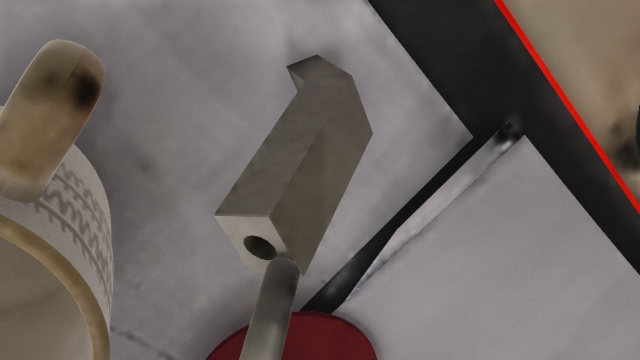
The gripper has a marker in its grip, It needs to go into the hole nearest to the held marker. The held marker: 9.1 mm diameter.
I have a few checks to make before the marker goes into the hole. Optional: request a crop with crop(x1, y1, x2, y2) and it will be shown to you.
crop(160, 150, 370, 360)
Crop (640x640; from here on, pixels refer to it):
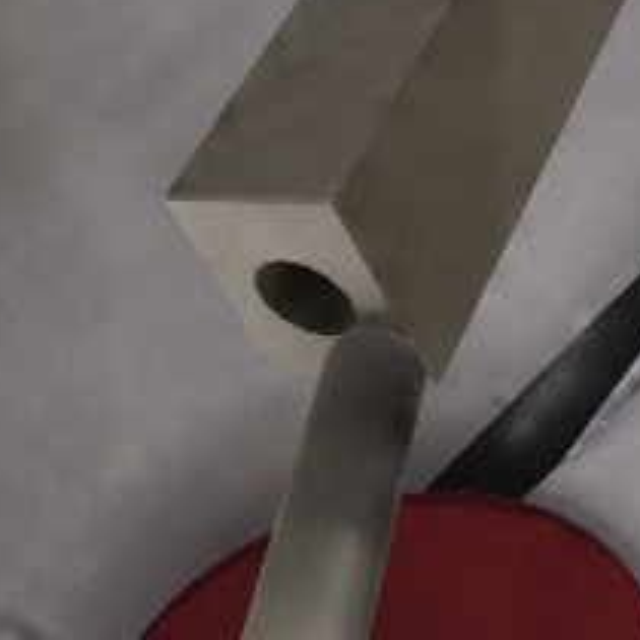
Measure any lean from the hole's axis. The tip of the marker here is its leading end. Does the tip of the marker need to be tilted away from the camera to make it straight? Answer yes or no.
no
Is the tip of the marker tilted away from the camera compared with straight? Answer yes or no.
yes
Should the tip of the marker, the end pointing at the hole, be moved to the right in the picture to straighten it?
Yes
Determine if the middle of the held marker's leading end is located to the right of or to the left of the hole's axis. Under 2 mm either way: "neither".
right
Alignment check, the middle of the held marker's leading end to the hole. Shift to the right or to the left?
left
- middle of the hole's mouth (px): (304,298)
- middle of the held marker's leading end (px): (377,363)
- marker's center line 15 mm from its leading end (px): (342,496)
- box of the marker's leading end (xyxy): [326, 325, 428, 400]
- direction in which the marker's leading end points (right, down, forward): [0.13, -0.57, 0.81]
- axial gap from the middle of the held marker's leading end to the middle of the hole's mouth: 2.5 mm
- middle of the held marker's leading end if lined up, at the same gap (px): (292,320)
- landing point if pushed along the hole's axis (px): (389,340)
